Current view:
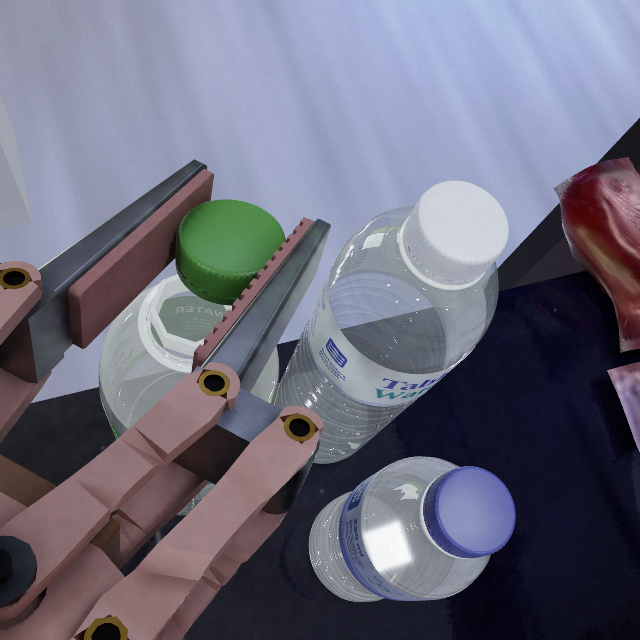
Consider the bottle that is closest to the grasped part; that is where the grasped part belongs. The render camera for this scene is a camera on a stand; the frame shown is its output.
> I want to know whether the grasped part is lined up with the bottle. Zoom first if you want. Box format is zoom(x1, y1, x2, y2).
zoom(70, 160, 360, 450)
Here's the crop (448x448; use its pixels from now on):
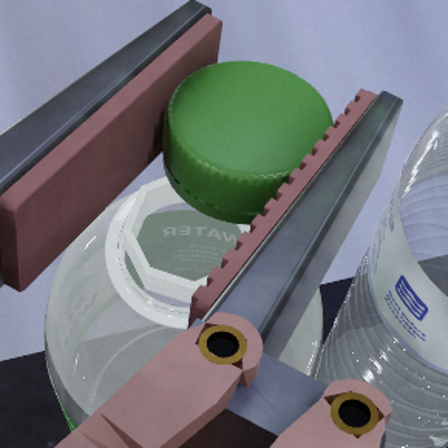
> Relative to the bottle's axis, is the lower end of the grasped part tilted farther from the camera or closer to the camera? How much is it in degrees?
14.1° closer
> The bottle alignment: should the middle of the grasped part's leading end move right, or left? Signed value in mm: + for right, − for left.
-8.6
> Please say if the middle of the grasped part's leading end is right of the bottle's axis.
yes
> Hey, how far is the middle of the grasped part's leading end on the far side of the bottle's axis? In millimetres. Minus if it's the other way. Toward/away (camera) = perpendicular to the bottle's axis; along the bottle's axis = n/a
+9.9
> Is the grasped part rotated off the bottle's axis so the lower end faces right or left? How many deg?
0.4° left
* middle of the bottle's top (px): [191, 227]
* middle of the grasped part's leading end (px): [246, 161]
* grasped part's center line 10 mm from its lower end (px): [251, 121]
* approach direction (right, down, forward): [-0.19, 0.39, 0.90]
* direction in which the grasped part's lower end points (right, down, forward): [-0.19, 0.60, 0.78]
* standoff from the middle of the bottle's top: 8.7 mm
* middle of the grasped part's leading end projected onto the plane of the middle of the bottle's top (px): [243, 182]
